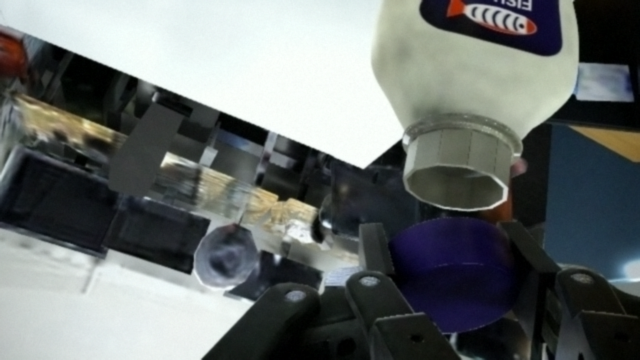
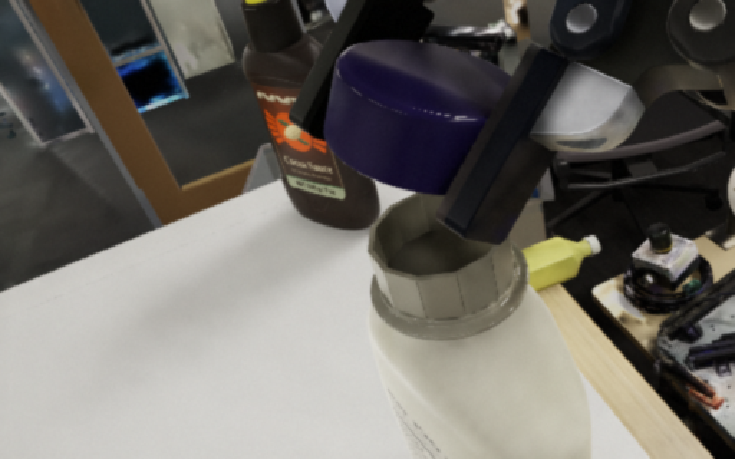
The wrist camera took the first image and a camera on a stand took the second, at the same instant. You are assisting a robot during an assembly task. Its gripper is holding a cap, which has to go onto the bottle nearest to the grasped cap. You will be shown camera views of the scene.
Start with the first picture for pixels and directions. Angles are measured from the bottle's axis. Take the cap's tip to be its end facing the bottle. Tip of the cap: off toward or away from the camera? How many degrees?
Away, 18°
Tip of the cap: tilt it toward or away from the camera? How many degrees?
Toward, 18°
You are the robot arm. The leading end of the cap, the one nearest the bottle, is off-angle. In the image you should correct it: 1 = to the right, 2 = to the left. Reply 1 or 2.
1
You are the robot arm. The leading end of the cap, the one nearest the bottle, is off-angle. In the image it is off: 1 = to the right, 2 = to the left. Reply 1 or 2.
2
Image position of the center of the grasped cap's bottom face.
[442, 256]
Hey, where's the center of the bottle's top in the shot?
[454, 189]
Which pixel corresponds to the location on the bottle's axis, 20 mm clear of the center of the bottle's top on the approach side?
[446, 244]
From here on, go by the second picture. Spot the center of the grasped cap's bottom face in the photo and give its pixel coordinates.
[415, 145]
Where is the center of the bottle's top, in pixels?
[436, 229]
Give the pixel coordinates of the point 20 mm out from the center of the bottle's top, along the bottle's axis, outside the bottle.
[420, 162]
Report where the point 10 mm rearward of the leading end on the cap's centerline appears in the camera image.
[424, 104]
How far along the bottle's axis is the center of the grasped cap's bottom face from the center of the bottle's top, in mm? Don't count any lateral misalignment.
24.4 mm
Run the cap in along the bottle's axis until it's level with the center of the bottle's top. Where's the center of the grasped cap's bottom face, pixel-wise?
[435, 228]
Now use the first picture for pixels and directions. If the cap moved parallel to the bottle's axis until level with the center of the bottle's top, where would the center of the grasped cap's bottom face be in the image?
[452, 188]
